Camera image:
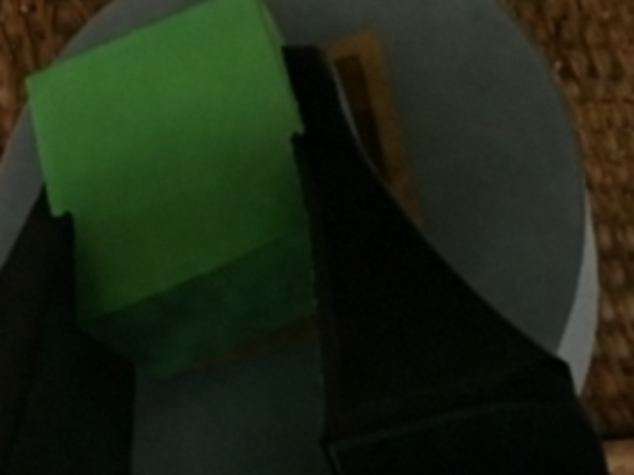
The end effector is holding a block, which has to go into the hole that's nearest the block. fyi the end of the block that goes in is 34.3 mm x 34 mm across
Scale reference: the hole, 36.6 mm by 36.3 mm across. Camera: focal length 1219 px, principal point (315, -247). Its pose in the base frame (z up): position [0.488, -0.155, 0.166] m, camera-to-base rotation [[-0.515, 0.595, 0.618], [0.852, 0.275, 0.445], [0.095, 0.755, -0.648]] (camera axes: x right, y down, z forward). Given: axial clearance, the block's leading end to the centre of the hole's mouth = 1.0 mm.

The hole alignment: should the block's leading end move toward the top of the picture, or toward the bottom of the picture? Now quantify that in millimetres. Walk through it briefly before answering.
Leading end at (238, 219), hole at (270, 192)
Gap along the axis ≈ 1.0 mm
Pushed straight in, it lands at (240, 221)
Its miss has a component of 27.2 px toward the bottom of the picture
Scale that way ≈ 6.64 px/mm
Offset = 27.2 / 6.64 = 4.1 mm
So: 4.1 mm up
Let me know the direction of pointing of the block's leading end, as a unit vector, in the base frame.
[0.73, 0.69, -0.03]
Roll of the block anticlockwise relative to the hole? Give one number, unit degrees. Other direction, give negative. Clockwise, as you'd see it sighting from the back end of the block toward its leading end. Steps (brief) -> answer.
Across its leading end, its midline runs from (134, 264) to (340, 175)
Matched to the hole, that would run from (132, 249) to (345, 189)
So it's rolled about 8° anticlockwise
So: 8
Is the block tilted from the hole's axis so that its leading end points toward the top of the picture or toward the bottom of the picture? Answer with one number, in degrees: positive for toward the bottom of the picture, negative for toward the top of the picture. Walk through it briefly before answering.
Leading end at (238, 219)
30 mm back along its center line: (179, 151)
If it were straight, that would be at (177, 144)
The difference has a component of 6.9 px toward the bottom of the picture
At about 7.44 px/mm, that's 6.9 / 7.44 = 0.9 mm
Its back end leans asin(0.9 / 30) = 2° that way, so its leading end points toward the top of the picture
So: -2
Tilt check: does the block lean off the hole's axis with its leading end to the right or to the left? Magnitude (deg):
1° left
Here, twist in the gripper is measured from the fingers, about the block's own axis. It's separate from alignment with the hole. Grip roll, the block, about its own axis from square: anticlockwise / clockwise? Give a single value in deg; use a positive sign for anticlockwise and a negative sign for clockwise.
8
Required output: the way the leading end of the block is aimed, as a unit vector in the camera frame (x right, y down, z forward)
[0.21, 0.60, 0.78]
